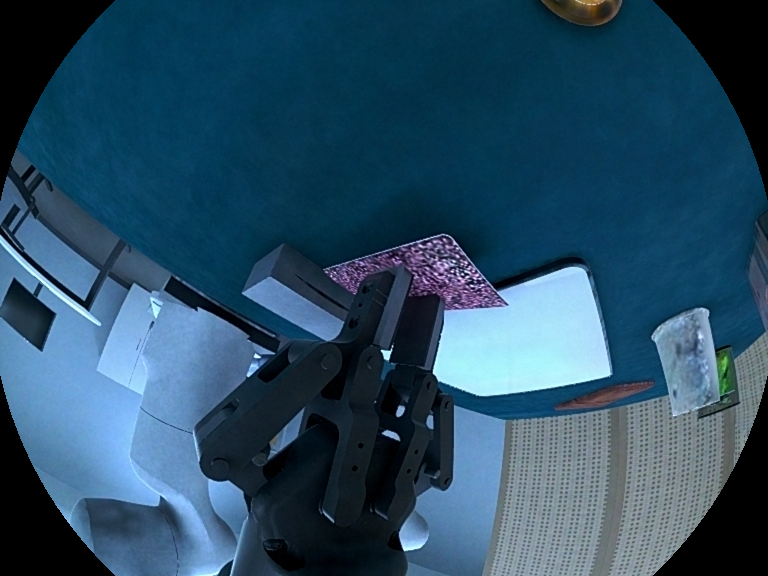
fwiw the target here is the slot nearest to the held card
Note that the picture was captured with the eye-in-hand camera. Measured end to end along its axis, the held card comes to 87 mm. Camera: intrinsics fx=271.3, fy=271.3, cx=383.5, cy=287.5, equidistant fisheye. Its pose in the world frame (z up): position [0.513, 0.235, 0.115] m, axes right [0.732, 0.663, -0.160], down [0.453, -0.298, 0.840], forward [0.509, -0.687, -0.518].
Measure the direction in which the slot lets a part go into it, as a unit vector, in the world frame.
[-0.15, -0.99, 0.00]

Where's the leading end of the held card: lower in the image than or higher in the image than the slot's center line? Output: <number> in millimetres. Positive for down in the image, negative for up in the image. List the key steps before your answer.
Leading end at (357, 294), slot at (329, 298)
Gap along the axis ≈ 17.9 mm
Pushed straight in, it lands at (338, 300)
Its miss has a component of 3.8 px down in the image
Scale that way ≈ 1.51 px/mm
Offset = 3.8 / 1.51 = 2.5 mm
Final answer: 2.5

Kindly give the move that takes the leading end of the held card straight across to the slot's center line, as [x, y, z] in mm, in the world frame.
[-7.2, 1.1, 3.1]

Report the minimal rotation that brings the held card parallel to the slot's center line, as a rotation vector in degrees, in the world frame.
[-11, 2, -5]

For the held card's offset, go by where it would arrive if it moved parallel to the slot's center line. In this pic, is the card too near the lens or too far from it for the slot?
Too far

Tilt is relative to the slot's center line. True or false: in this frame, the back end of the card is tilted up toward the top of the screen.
False

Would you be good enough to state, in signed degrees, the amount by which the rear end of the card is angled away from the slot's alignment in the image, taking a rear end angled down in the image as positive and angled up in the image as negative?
+5°

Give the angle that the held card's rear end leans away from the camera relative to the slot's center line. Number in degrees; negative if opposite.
-11
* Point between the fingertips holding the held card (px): (407, 297)
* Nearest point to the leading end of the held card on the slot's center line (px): (347, 293)
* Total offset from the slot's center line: 7.9 mm
